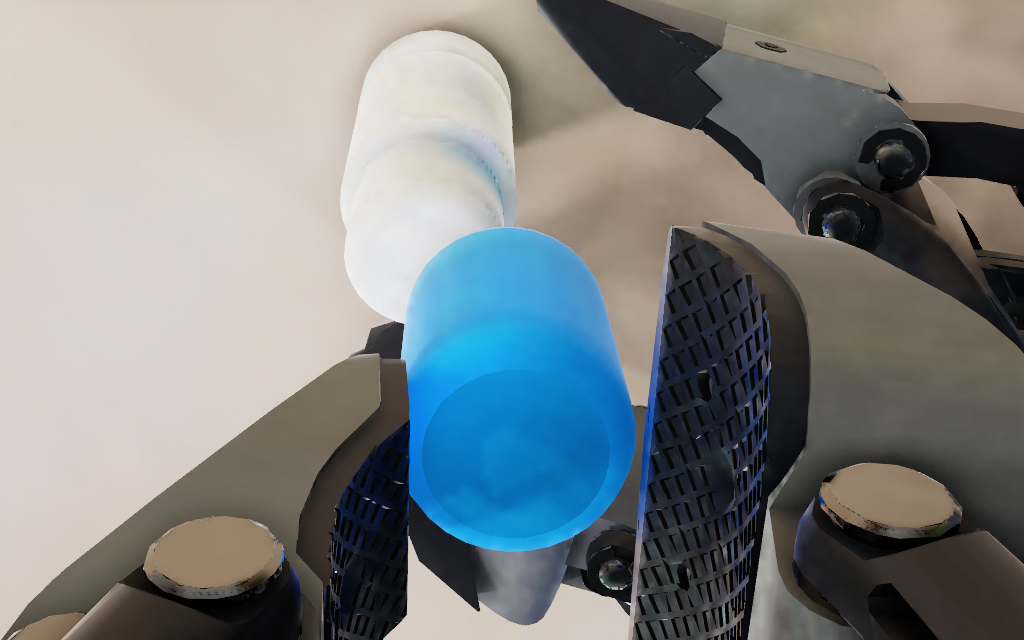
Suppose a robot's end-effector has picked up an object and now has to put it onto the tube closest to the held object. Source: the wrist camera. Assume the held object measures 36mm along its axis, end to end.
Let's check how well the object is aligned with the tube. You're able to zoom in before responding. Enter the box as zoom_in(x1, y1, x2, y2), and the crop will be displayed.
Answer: zoom_in(220, 20, 840, 640)
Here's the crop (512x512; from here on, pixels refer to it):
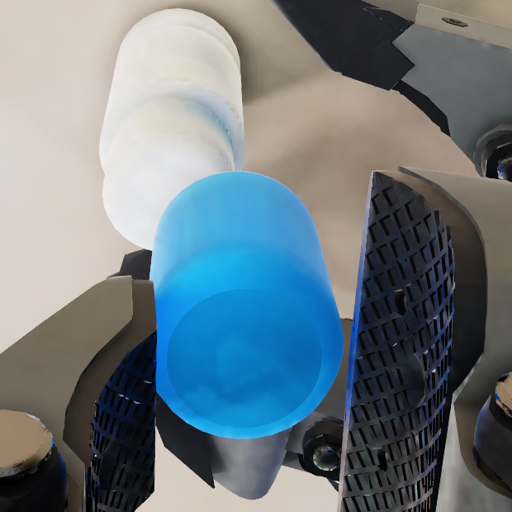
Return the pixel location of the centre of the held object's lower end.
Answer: [235, 249]
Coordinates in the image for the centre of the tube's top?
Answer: [169, 199]
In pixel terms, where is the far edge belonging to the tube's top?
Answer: [169, 256]
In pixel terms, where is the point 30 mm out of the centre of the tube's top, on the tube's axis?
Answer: [161, 301]
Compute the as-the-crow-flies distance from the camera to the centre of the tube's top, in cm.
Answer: 16.7 cm
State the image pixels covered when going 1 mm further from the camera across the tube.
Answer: 5.4
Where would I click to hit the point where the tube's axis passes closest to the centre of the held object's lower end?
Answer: [165, 251]
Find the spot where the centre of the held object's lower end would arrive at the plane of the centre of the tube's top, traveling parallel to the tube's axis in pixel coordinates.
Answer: [233, 197]
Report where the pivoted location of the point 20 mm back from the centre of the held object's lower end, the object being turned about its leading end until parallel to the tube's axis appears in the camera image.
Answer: [239, 326]
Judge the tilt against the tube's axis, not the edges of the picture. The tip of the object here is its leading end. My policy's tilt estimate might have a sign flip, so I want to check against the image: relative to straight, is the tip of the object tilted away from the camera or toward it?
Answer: The tip is tilted away from the camera.
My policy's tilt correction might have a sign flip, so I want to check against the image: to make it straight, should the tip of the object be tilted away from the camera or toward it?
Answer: The tip should be tilted toward the camera.
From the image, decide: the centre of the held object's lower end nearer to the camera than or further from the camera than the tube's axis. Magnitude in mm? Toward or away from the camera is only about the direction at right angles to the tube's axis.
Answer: 0.6 mm nearer
